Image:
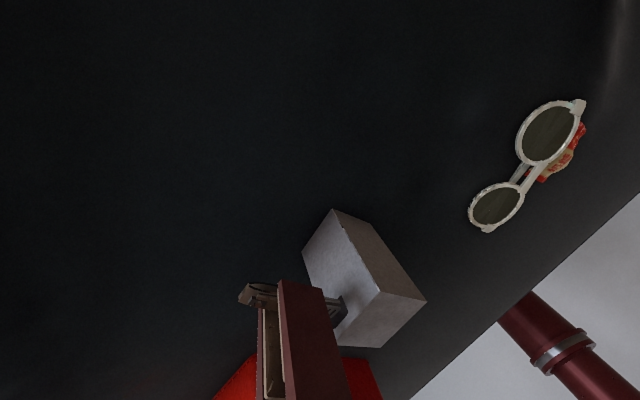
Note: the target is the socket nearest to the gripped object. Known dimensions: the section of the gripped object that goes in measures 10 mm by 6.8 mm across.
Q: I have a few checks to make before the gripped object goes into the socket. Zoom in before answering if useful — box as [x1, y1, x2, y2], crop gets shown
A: [310, 250, 410, 350]
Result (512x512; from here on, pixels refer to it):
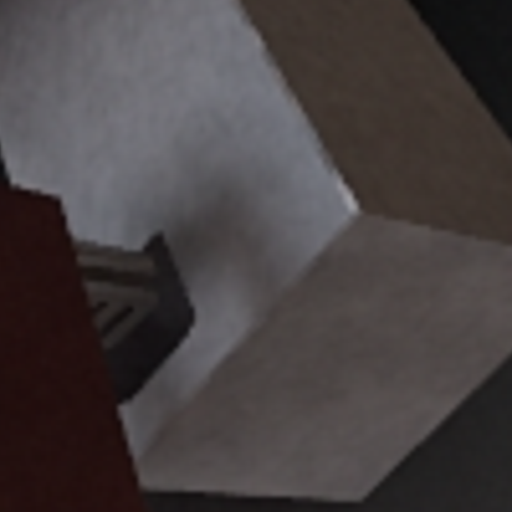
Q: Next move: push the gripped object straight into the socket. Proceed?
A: No. Roll the gripped object 6° counterclockwise, as seen from its tail end. Then push it straight in.
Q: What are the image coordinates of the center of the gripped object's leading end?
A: [134, 301]
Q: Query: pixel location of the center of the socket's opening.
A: [140, 318]
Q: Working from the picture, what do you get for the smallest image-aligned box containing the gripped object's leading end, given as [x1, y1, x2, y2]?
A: [102, 252, 167, 351]
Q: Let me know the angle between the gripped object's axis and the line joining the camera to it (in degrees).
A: 51
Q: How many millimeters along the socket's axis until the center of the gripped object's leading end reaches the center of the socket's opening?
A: 2.5 mm
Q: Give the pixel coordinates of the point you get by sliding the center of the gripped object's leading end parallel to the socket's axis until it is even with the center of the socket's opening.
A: [151, 304]
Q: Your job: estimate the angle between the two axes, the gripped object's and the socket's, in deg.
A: 0
